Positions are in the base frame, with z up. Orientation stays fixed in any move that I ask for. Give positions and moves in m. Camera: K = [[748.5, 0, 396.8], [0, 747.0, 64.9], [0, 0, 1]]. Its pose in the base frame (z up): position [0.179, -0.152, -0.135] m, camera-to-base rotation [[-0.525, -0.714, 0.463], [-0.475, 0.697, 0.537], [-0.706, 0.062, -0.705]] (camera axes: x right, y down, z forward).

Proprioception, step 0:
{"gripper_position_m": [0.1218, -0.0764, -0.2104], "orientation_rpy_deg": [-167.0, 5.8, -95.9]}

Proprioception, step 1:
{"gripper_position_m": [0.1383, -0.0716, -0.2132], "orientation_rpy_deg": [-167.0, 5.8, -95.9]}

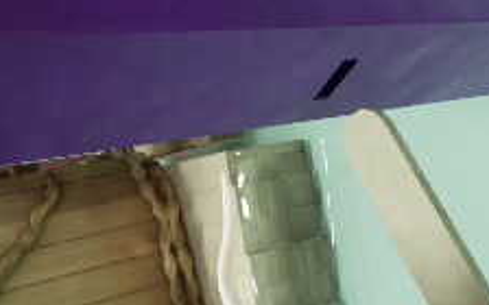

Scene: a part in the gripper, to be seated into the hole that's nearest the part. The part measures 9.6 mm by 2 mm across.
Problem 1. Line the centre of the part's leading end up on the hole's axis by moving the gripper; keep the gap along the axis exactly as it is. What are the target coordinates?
[0.1387, -0.0680, -0.2167]
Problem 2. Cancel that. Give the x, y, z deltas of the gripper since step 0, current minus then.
[0.0165, 0.0048, -0.0028]
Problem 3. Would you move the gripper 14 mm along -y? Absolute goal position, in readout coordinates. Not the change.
[0.1383, -0.0856, -0.2132]
